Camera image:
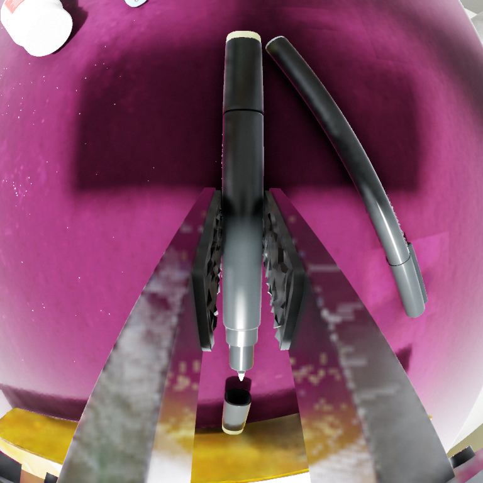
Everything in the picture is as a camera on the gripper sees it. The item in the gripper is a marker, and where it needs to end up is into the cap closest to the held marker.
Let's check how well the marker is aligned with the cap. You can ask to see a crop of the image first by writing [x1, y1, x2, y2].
[150, 310, 310, 470]
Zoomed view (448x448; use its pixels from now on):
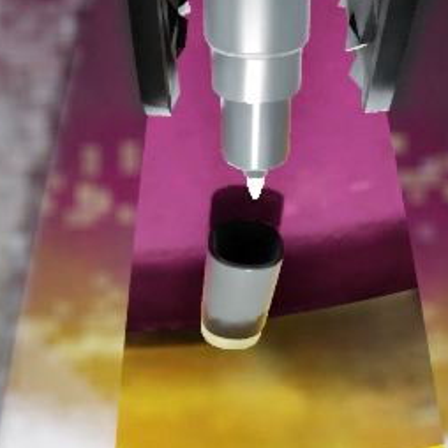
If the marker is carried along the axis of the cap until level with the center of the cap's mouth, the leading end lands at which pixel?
(242, 267)
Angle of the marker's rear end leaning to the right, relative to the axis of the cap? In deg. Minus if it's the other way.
-7
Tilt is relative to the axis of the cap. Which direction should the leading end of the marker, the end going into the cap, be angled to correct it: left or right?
left
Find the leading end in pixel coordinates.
(255, 196)
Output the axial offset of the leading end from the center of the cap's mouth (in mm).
17.4
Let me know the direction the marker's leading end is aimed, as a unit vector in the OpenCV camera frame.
[-0.01, 0.99, 0.13]
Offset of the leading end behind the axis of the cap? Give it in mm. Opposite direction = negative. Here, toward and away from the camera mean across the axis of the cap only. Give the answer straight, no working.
-6.8
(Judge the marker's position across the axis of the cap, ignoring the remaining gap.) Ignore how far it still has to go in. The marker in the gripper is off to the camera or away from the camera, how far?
To the camera, 6.8 mm.
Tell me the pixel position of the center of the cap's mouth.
(246, 241)
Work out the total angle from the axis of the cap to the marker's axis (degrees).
7
